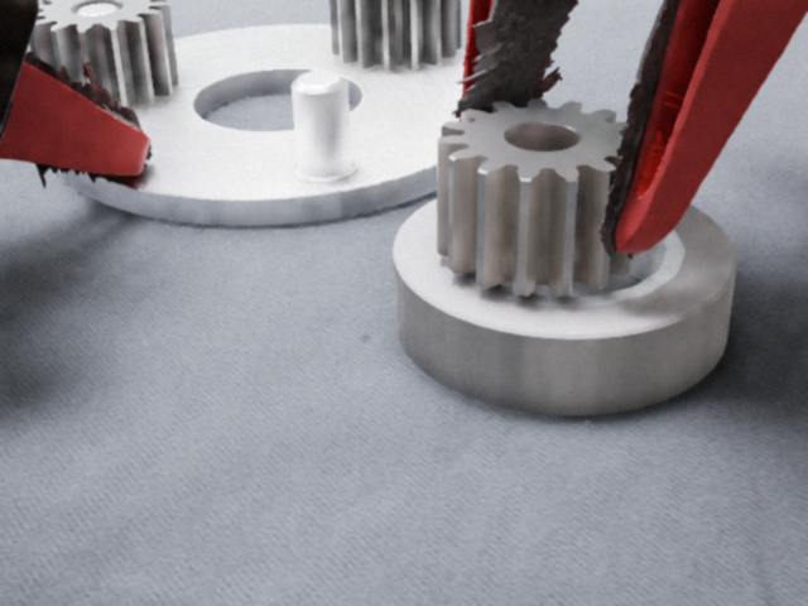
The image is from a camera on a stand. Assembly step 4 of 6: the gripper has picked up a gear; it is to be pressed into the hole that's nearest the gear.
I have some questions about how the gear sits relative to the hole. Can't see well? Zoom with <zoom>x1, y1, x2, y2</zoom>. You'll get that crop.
<zoom>398, 0, 808, 410</zoom>
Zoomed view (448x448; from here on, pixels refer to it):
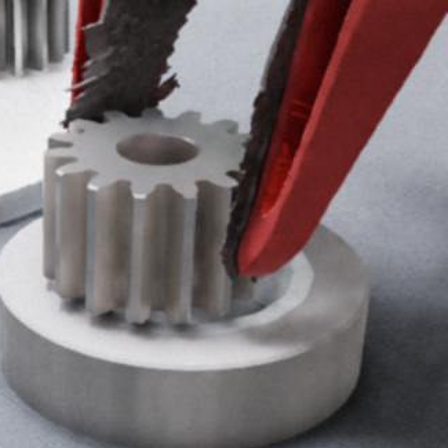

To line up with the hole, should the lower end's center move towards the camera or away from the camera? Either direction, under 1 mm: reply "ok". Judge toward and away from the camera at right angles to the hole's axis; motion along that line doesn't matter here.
away

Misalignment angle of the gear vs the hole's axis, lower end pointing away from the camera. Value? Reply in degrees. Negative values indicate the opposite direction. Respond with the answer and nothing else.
-1

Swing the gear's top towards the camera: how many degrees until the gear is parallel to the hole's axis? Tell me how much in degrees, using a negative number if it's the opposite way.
1

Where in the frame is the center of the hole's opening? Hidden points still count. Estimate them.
[179, 267]

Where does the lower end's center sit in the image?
[152, 271]

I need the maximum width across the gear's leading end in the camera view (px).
219 px

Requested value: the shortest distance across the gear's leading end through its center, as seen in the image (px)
101 px

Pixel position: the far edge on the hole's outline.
[181, 217]

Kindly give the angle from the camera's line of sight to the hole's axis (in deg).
62 deg

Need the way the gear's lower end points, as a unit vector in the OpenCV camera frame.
[0.01, 0.86, 0.51]

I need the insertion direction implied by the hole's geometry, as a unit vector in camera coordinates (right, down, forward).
[0.03, 0.86, 0.52]

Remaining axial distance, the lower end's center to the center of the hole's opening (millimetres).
1.8 mm

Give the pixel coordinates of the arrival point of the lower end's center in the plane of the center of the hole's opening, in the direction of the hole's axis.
[151, 279]

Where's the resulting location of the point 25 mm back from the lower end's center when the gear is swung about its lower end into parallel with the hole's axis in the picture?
[156, 152]

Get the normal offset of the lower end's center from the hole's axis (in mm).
7.5 mm
